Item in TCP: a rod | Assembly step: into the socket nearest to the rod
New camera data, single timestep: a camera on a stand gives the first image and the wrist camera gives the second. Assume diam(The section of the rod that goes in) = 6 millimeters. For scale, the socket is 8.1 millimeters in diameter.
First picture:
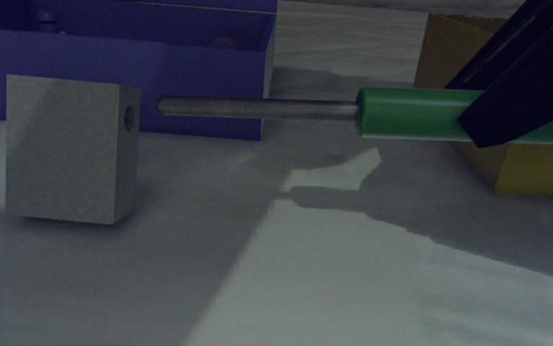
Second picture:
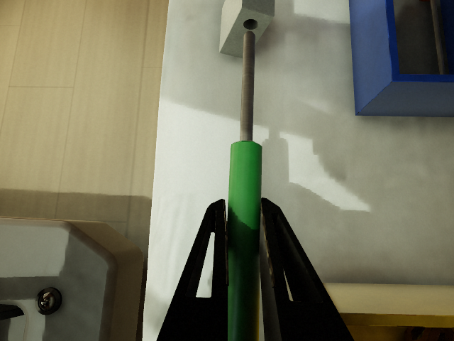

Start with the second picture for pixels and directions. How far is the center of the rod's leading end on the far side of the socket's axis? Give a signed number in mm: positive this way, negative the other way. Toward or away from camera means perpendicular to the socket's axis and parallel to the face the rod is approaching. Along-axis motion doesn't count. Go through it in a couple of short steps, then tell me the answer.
The second picture: leading end at (249, 33), socket at (250, 24)
The first picture: leading end at (157, 104), socket at (129, 118)
Let g be the gap along the axis, d the offset away from the second picture's camera, and s the offset to the right in the second picture
s ≈ -0.5 mm
In the second picture it looks 3.9 mm out along the axis: 0.78 g + 0.62 d = 3.9
In the first picture it looks -4.9 mm across the axis (down is positive): 0.93 d - 0.37 s = -4.9
Solving: g = 9.3 mm, d = -5.5 mm
Final answer: -5.5
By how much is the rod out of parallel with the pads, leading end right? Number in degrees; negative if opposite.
0
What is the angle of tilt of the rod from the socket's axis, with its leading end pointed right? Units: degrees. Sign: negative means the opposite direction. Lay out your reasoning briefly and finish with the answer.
Leading end at (249, 33)
50 mm back along its center line: (246, 124)
If it were straight, that would be at (245, 126)
The difference has a component of 1.5 px right
At about 2.11 px/mm, that's 1.5 / 2.11 = 0.7 mm
Its tail end leans asin(0.7 / 50) = 1° that way, so its leading end points left
Final answer: -1
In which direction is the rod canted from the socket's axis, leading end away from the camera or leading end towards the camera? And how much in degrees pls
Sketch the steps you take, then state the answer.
Leading end at (249, 33)
50 mm back along its center line: (246, 124)
If it were straight, that would be at (245, 126)
The difference has a component of 1.9 px towards the camera
At about 0.74 px/mm, that's 1.9 / 0.74 = 2.6 mm
Its tail end leans asin(2.6 / 50) = 3° that way, so its leading end points away from the camera
Final answer: 3° away
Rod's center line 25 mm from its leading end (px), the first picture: (240, 107)
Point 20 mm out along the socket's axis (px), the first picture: (193, 124)
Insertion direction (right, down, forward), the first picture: [-1.00, -0.09, 0.02]
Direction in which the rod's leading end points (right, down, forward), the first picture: [-1.00, -0.04, 0.03]
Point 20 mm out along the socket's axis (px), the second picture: (249, 58)
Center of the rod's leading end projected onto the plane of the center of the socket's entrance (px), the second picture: (250, 17)
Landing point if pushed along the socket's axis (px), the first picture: (127, 102)
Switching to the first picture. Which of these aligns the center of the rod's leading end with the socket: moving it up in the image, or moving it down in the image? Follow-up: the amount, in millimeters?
4.9 mm down
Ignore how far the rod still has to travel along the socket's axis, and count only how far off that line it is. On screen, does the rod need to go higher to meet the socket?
No
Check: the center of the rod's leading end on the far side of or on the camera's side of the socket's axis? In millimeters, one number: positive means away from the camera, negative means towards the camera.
-2.4
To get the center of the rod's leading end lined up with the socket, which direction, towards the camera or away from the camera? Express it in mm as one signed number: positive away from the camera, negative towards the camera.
2.4
